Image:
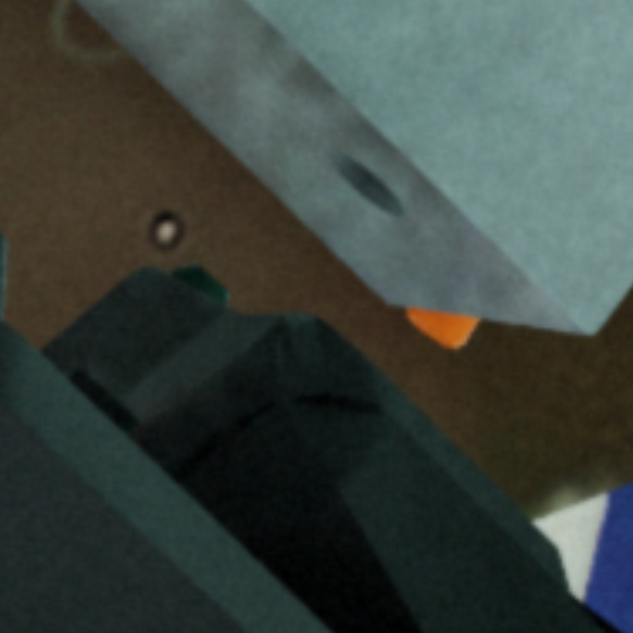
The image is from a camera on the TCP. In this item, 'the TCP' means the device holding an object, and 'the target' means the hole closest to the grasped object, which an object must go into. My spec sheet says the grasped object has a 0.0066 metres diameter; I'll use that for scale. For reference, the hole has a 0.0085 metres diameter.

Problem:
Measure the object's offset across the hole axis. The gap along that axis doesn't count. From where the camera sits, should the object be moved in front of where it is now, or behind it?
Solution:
behind

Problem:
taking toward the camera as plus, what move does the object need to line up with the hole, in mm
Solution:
-4.3 mm

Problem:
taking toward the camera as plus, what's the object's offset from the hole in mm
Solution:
+4.3 mm

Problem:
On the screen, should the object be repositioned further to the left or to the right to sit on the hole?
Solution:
It should be repositioned further to the right.

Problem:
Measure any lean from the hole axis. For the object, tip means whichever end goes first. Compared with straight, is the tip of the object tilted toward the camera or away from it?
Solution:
The tip is tilted 5° toward the camera.

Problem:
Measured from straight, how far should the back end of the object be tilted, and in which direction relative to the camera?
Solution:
5°, toward the camera

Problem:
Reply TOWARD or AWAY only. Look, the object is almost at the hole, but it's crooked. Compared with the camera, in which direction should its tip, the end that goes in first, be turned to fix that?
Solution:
AWAY
